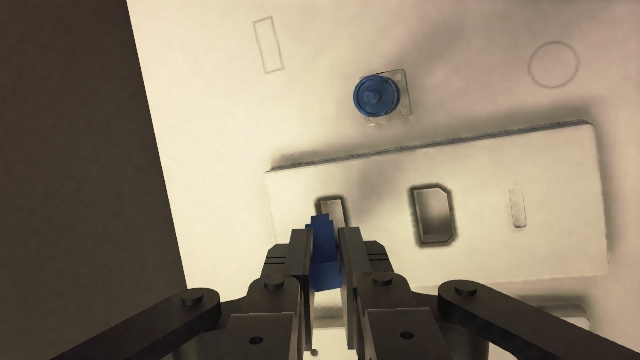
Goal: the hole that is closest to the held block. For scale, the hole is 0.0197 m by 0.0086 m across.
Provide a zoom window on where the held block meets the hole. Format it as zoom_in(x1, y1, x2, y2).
zoom_in(270, 180, 390, 300)
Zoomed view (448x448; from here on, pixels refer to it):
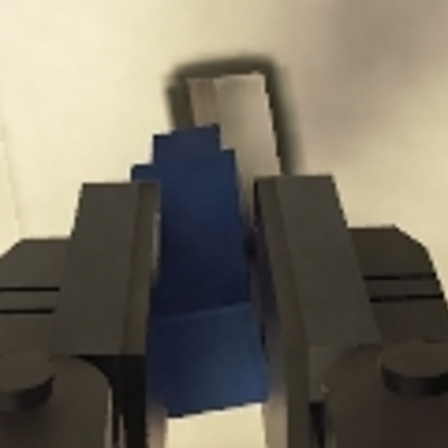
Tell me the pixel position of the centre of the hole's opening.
(239, 172)
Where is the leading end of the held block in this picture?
(206, 211)
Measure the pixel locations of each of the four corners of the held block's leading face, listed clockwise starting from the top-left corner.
(151, 134), (218, 120), (258, 285), (194, 298)
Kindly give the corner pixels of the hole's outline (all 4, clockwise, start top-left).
(184, 83), (265, 73), (295, 262), (215, 268)
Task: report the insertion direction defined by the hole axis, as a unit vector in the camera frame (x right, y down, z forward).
[0.27, -0.16, 0.95]
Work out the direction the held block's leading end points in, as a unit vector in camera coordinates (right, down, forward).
[0.00, -0.35, 0.94]
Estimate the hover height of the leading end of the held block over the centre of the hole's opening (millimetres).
13 mm
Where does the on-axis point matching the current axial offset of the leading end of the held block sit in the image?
(206, 208)
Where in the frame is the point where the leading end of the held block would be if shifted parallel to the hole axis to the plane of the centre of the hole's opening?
(239, 175)
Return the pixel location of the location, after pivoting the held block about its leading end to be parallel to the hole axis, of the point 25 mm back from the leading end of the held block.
(126, 295)
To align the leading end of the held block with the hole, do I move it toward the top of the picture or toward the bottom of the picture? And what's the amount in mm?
0 mm
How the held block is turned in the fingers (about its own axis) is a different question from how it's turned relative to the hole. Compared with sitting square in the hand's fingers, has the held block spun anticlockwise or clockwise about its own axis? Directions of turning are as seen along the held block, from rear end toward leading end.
Anticlockwise
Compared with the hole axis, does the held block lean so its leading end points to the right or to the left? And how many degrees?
Left, 15°
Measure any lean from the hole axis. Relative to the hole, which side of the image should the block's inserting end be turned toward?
Right
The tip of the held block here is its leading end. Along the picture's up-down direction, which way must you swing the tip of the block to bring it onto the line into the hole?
Downward
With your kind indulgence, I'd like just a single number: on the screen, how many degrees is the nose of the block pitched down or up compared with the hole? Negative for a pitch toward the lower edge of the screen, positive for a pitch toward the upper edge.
+11°
